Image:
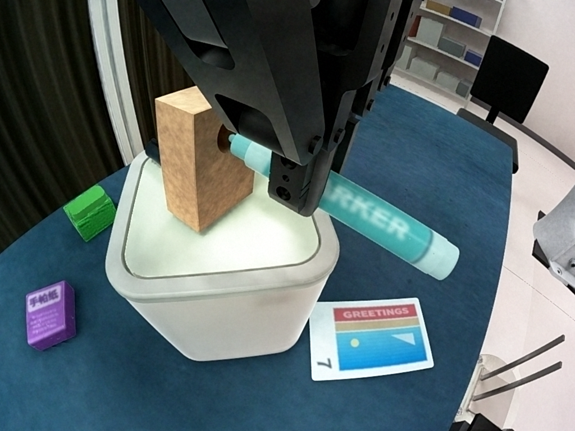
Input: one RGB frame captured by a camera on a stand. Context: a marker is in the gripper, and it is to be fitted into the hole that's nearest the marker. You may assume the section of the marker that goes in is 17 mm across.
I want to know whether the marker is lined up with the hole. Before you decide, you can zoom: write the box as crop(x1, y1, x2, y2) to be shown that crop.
crop(200, 90, 300, 190)
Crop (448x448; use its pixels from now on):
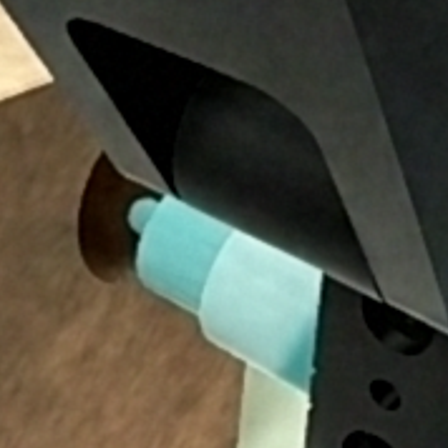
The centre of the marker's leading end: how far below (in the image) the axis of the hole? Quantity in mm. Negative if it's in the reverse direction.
2.2
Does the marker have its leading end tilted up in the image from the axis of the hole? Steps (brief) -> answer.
Leading end at (133, 209)
20 mm back along its center line: (278, 286)
If it were straight, that would be at (277, 275)
The difference has a component of 9.7 px down in the image
At about 9.66 px/mm, that's 9.7 / 9.66 = 1.0 mm
Its back end leans asin(1.0 / 20) = 3° that way, so its leading end points up in the image
=> yes
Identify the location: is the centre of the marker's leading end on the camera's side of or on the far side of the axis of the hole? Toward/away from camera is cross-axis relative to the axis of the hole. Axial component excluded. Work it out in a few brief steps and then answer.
Leading end at (133, 209), hole at (146, 193)
Gap along the axis ≈ 1.3 mm
Pushed straight in, it lands at (124, 205)
Its miss has a component of 14.9 px towards the camera
Scale that way ≈ 5.23 px/mm
Offset = 14.9 / 5.23 = 2.8 mm
=> camera's side
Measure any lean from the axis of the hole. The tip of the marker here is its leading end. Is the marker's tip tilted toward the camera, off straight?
Yes.
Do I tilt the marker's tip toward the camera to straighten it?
No.
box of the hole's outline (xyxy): [77, 101, 209, 283]
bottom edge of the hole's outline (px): (105, 282)
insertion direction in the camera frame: [-0.83, -0.46, 0.32]
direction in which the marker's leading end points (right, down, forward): [-0.83, -0.51, 0.24]
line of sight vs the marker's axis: 58 deg
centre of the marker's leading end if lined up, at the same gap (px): (155, 197)
